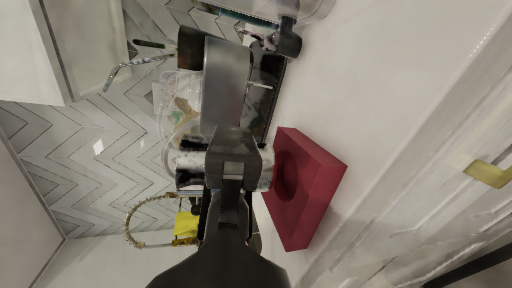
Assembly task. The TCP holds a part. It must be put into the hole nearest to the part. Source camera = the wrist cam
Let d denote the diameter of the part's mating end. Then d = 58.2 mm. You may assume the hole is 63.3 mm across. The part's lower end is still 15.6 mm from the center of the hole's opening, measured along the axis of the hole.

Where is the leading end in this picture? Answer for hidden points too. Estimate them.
(270, 167)
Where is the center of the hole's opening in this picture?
(282, 174)
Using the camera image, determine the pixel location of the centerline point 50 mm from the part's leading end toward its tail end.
(228, 165)
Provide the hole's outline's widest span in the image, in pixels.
53 px
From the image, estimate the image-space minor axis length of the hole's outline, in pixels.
26 px
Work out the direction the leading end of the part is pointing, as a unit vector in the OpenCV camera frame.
[0.98, 0.06, 0.20]
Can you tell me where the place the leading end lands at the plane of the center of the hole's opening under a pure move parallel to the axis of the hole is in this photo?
(281, 167)
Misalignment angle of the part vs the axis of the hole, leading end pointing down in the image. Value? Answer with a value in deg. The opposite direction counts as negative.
1.3
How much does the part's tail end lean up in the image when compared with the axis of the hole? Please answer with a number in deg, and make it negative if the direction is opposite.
1.3
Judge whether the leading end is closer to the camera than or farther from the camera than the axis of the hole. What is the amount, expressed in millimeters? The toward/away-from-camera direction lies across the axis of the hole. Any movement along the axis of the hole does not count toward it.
Hard to tell from this view: probably between 1.0 mm closer and 10.0 mm farther. I'd look again from closer, or from another side.
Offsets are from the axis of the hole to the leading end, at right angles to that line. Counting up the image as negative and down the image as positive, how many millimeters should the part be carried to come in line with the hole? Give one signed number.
+9.0 mm
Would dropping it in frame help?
Yes
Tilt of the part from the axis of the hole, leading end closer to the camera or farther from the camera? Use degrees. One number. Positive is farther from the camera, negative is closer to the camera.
-7.1
